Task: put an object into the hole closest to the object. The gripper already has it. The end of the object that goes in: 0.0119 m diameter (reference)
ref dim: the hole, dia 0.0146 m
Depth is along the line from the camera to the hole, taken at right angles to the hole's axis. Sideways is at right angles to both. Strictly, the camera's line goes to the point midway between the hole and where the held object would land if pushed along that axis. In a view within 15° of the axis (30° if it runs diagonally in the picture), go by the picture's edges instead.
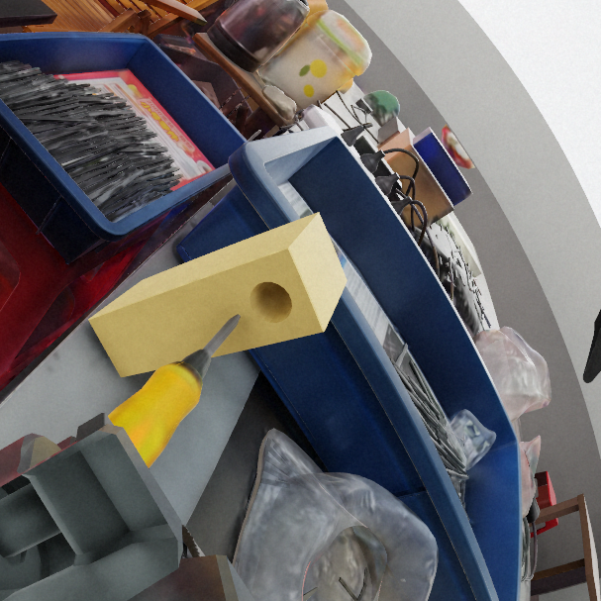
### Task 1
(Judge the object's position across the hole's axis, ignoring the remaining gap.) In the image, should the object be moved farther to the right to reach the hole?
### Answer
Yes
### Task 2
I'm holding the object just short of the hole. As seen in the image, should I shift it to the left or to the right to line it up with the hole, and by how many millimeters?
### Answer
To the right, 6 mm
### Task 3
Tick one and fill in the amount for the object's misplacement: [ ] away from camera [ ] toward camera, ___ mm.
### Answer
Away from camera, 10 mm
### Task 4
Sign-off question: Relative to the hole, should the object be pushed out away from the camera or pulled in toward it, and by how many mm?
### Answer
In toward the camera, 10 mm
